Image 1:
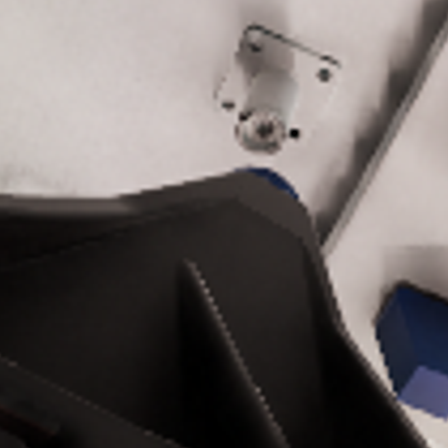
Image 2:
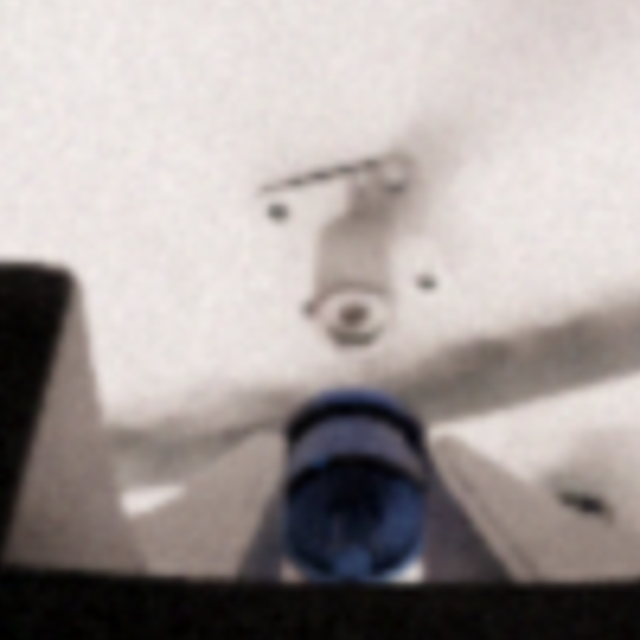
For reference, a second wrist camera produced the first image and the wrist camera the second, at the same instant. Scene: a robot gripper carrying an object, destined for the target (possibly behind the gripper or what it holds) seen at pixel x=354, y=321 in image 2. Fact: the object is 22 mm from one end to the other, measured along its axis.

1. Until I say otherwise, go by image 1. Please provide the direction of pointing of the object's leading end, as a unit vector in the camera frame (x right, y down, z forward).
[0.40, -0.17, 0.90]

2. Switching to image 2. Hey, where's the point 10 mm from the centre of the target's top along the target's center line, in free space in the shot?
(356, 376)

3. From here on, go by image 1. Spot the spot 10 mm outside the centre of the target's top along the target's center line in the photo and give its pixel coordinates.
(250, 166)

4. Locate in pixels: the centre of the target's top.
(260, 134)

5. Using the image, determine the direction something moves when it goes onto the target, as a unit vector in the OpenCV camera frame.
[0.24, -0.31, 0.92]

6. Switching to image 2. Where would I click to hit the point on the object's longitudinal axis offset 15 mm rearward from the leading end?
(353, 525)

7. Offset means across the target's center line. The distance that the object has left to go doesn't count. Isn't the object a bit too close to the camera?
No

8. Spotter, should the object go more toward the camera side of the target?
Yes

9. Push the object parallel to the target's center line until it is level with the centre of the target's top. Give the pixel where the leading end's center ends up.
(349, 352)

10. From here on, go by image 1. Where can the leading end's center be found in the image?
(258, 210)

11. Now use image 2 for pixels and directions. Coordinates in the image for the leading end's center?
(351, 455)

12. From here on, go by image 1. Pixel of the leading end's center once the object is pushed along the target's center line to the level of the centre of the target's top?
(276, 150)

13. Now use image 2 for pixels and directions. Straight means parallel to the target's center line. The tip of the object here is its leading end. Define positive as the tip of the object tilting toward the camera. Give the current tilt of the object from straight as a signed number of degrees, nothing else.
-12

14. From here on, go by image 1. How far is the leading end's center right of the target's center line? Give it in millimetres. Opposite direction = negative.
+3
